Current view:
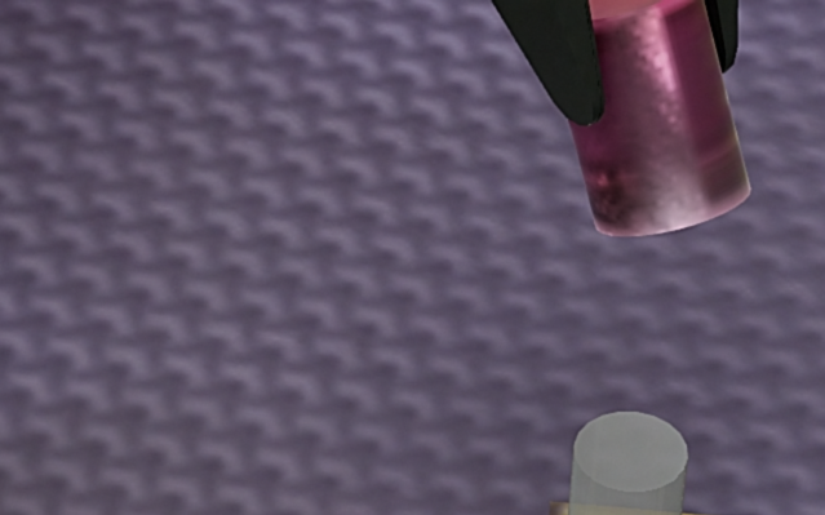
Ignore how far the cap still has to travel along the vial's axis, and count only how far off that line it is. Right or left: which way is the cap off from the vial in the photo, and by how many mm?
Right, 2 mm

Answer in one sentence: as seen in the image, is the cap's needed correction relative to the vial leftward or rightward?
Its needed correction is leftward.

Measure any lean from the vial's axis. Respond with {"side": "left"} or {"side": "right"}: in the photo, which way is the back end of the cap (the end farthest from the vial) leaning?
{"side": "left"}

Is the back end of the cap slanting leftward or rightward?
It slants leftward.

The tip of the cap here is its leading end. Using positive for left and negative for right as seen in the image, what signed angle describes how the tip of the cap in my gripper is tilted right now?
-19.0°

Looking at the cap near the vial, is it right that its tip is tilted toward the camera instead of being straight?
Yes
